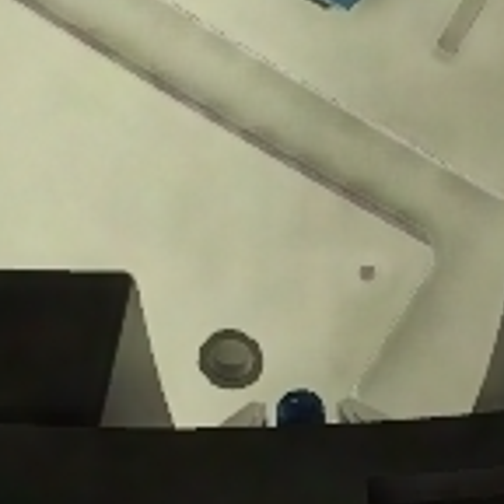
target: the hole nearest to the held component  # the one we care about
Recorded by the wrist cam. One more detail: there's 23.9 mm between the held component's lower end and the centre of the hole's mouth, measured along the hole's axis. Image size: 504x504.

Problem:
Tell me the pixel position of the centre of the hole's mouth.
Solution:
(230, 360)
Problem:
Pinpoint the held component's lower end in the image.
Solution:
(300, 408)
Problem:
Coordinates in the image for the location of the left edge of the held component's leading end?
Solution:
(276, 408)
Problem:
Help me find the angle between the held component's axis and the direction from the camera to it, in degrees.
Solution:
26 degrees
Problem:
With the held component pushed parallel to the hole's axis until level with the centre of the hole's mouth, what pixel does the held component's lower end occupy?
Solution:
(296, 365)
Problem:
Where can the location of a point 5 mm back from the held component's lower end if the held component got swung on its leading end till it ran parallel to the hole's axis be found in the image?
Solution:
(301, 419)
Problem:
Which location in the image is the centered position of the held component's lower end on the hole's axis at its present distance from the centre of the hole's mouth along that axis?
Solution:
(225, 403)
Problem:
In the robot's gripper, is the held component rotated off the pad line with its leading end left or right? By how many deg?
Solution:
0 degrees
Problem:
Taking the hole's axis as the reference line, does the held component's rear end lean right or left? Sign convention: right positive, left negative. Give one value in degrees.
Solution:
0
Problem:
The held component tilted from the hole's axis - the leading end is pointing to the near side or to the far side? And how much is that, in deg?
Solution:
Can't tell exactly from this view: somewhere between 28 degrees to the near side and 2 degrees to the far side. I'd look again from closer, or from another side.
